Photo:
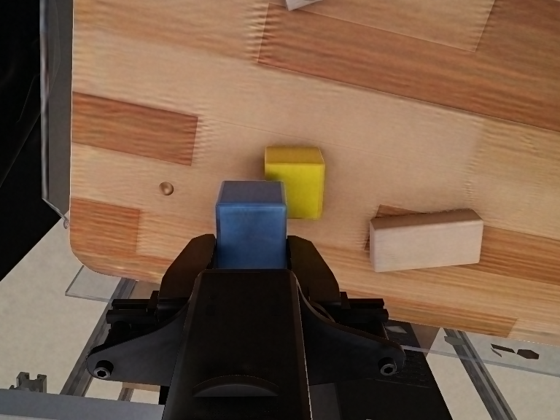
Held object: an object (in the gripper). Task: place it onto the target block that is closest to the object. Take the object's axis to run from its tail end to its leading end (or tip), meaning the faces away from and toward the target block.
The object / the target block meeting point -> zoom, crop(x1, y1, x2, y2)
crop(150, 110, 410, 370)
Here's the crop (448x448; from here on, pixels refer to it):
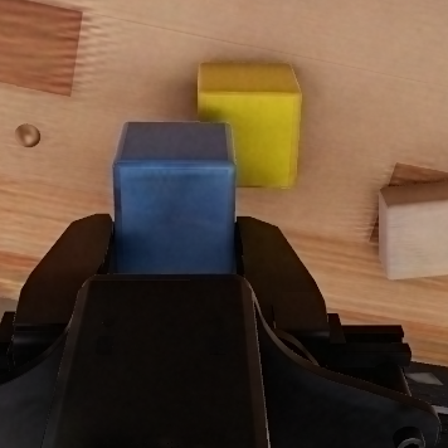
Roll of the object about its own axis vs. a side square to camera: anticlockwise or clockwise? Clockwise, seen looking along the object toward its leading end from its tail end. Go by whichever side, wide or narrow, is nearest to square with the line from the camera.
Anticlockwise
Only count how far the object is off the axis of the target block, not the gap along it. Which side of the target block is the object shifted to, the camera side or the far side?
The far side, 18.1 mm.
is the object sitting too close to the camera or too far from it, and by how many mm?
too far from the camera, 18.1 mm
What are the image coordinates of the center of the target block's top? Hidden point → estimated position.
[248, 142]
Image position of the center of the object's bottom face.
[177, 219]
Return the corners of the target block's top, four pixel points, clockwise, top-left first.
[198, 91], [302, 92], [295, 190], [197, 189]
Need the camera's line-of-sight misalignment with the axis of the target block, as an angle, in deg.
23.2°
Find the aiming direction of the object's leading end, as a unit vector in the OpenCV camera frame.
[-0.03, -0.42, 0.91]
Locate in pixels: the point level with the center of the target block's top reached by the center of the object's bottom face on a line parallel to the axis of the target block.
[178, 200]
